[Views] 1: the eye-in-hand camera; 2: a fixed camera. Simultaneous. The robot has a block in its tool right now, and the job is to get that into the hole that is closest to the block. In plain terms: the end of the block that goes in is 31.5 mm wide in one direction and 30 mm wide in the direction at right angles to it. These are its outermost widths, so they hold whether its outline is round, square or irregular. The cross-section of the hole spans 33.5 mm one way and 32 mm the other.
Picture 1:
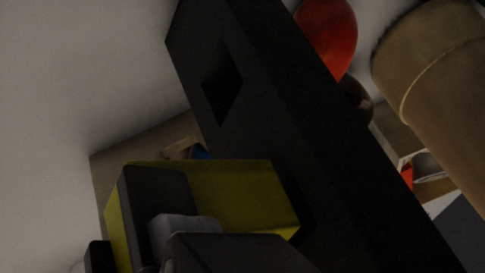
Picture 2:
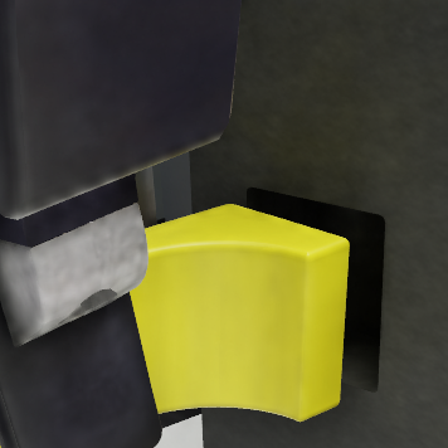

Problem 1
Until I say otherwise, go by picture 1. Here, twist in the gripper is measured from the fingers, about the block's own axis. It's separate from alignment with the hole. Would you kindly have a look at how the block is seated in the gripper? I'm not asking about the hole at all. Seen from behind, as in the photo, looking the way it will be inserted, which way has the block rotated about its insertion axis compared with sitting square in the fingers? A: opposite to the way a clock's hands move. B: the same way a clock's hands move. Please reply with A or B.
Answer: B
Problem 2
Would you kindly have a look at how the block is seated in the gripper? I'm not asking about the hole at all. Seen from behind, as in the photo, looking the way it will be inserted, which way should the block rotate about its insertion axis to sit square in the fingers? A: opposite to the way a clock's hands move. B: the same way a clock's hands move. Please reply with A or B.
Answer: A
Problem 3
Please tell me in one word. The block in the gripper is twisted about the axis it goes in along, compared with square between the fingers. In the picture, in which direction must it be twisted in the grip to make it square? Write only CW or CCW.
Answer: CCW
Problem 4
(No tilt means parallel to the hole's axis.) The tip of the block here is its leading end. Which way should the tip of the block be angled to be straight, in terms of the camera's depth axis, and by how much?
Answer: Toward the camera, 3°
